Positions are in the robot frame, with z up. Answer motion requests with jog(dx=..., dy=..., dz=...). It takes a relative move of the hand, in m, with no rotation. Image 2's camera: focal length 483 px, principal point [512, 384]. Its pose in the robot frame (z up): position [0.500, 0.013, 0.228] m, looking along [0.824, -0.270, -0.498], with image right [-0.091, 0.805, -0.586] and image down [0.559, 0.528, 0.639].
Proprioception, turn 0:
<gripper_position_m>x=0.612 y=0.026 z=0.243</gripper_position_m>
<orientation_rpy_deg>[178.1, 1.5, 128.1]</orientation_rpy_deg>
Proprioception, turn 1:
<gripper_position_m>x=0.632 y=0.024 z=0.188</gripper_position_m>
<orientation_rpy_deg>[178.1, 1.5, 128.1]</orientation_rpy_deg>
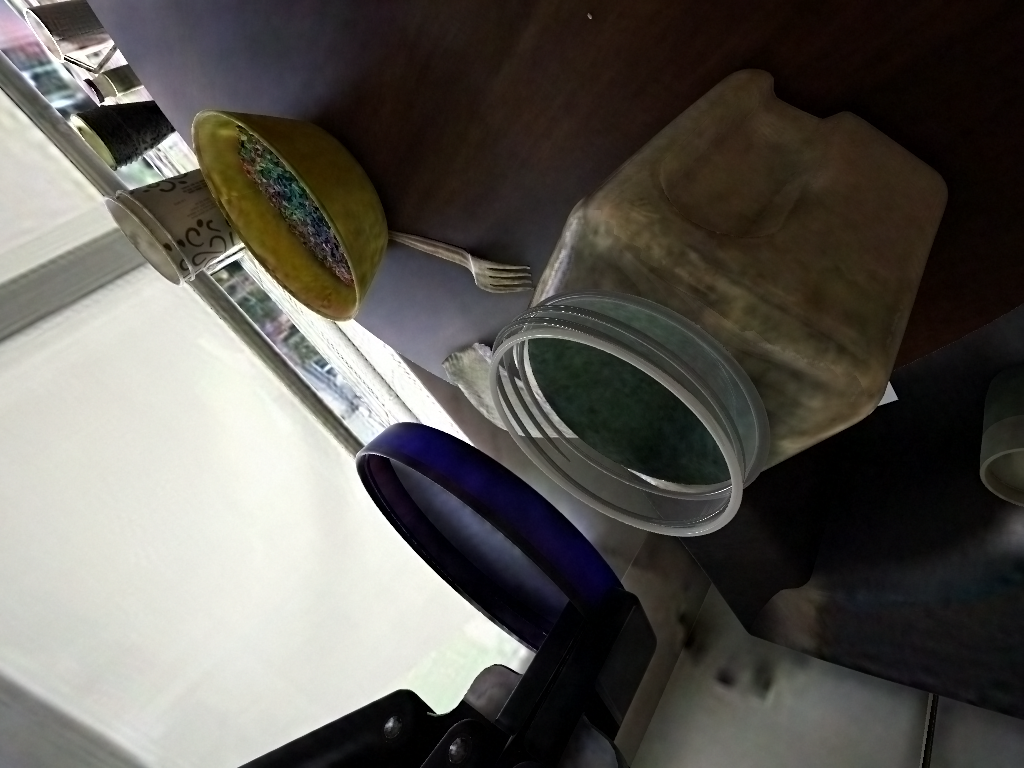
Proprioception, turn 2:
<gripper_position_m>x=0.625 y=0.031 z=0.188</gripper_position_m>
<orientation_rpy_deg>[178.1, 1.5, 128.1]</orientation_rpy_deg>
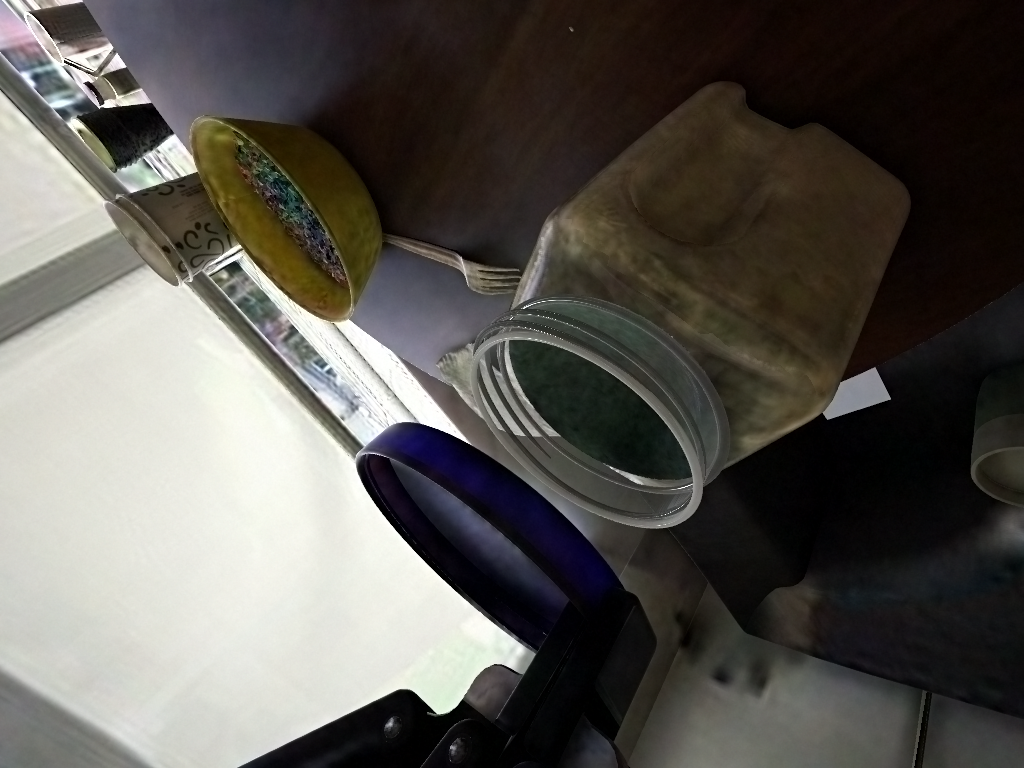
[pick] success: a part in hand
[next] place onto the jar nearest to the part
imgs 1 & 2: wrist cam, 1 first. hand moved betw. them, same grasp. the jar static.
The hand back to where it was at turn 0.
jog(dx=-0.013, dy=-0.005, dz=0.055)

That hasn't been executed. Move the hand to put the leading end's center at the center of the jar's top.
jog(dx=-0.019, dy=0.002, dz=-0.033)

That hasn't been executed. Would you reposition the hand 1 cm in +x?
jog(dx=0.010, dy=0.000, dz=0.000)
